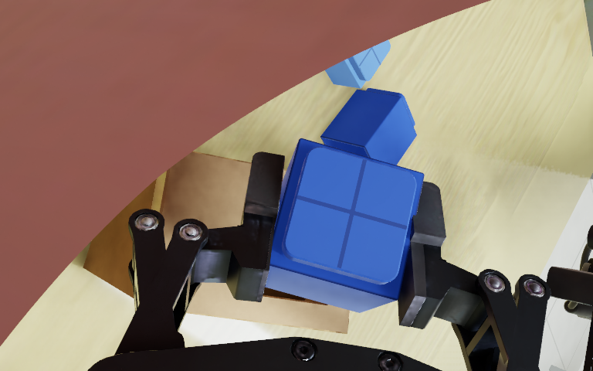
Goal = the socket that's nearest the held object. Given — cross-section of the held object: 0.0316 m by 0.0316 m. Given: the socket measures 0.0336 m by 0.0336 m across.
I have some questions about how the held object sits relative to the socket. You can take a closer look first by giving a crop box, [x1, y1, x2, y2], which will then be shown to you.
[180, 91, 460, 371]
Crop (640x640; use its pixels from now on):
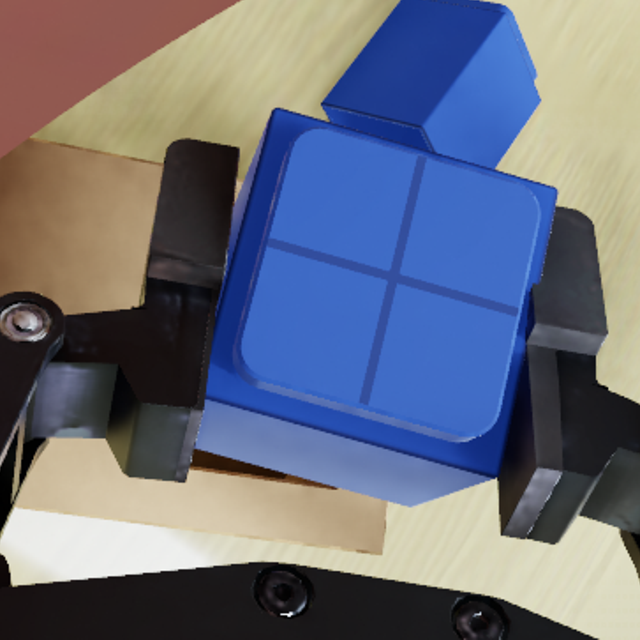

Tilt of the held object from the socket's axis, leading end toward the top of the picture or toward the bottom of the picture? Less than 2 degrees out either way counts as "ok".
down

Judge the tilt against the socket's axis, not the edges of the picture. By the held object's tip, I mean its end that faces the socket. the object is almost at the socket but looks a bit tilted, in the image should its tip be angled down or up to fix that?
its tip should be angled up.

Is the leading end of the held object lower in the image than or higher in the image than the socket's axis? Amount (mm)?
higher, 0.6 mm

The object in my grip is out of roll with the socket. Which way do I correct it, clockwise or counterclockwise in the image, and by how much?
Counterclockwise, by 8°.

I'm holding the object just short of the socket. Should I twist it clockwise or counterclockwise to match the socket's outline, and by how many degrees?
Counterclockwise, 8 degrees.

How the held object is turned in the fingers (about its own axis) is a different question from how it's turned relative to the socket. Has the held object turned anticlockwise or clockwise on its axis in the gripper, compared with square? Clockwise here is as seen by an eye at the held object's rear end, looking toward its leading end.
clockwise

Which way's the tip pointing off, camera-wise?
Away from the camera.

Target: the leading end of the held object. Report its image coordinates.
[323, 352]

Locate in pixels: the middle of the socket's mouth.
[248, 360]

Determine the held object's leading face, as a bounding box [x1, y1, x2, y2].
[168, 202, 468, 509]

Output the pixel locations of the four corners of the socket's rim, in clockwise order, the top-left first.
[156, 228], [369, 268], [339, 490], [120, 459]

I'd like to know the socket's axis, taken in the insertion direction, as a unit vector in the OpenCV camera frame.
[-0.29, 0.11, 0.95]

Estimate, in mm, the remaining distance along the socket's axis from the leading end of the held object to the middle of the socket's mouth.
33.6 mm

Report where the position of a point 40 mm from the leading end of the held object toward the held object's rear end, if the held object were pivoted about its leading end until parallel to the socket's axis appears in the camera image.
[453, 345]

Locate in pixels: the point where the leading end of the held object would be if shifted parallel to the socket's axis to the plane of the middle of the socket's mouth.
[248, 357]

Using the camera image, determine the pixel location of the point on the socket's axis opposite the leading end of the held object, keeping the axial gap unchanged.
[323, 357]
